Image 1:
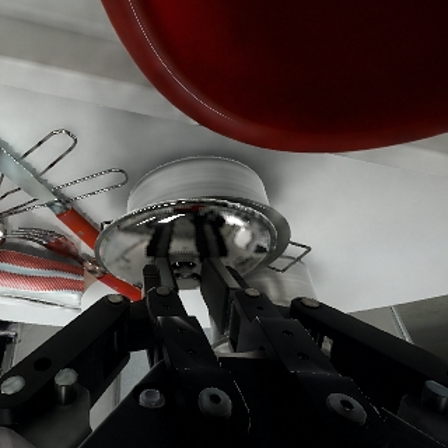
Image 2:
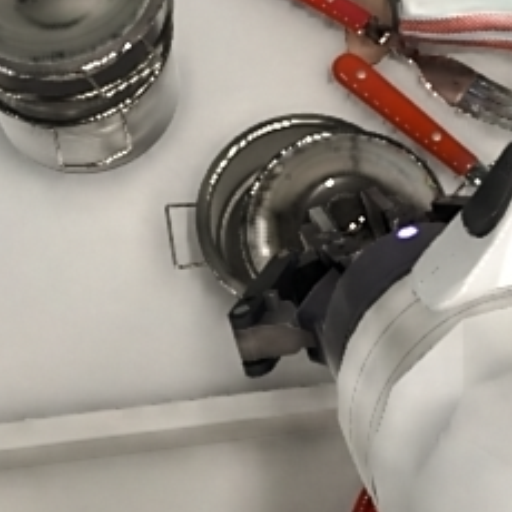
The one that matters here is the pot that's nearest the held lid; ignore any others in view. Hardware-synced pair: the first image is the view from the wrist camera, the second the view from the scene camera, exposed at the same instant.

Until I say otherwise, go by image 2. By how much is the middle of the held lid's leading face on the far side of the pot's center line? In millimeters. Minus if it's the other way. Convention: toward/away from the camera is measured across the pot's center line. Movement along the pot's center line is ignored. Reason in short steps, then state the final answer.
Image 2: leading end at [346, 226], pot at [305, 211]
Image 1: leading end at [181, 251], pot at [199, 251]
Let g be the gap along the axis, d the offset away from image 2's camera, and s the offset to the right in image 2
s ≈ 18.8 mm
In image 2 it looks -7.6 mm out along the axis: 0.35 g + 0.94 d - 0.04 s = -7.6
In image 1 it looks -1.4 mm out along the axis: 0.87 g + 0.4 d - 0.28 s = -1.4
Solving: g = 9.4 mm, d = -10.8 mm
So: -10.8
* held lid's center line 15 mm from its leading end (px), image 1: [183, 276]
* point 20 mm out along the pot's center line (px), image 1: [203, 282]
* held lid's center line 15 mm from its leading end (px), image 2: [346, 214]
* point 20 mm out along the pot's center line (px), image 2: [304, 195]
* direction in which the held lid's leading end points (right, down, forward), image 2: [-0.05, 0.44, 0.90]
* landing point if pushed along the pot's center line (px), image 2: [346, 233]
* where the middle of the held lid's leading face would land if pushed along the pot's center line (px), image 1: [179, 236]
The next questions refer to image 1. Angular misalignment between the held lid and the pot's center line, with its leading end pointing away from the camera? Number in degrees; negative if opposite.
-1
